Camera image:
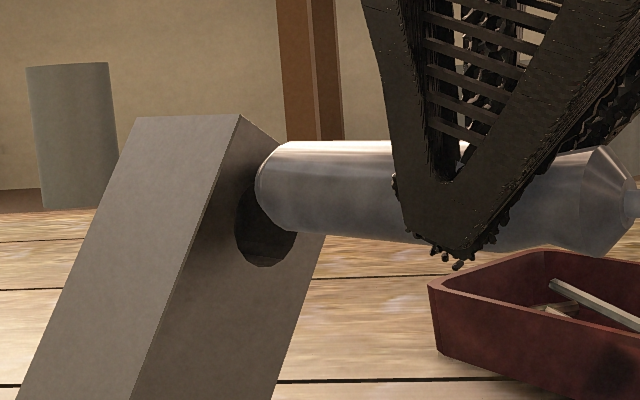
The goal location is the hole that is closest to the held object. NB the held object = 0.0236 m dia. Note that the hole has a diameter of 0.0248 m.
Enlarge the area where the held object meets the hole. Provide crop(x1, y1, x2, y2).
crop(170, 30, 450, 310)
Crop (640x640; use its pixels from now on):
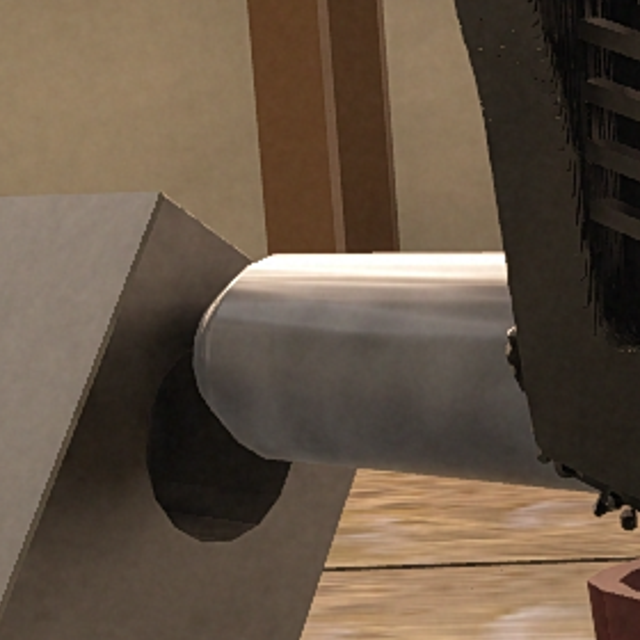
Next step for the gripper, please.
Shift the held object 10 mm toward the bottom of the picture and 2 mm further from the camera. Then guide it straight in.
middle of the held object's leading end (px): (235, 354)
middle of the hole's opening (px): (223, 440)
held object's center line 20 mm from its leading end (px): (362, 360)
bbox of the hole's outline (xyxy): [146, 337, 294, 542]
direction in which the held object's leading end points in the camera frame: [-0.75, -0.05, 0.66]
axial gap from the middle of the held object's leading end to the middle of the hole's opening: 3 mm
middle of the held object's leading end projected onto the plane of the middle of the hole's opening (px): (218, 353)
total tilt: 0 deg
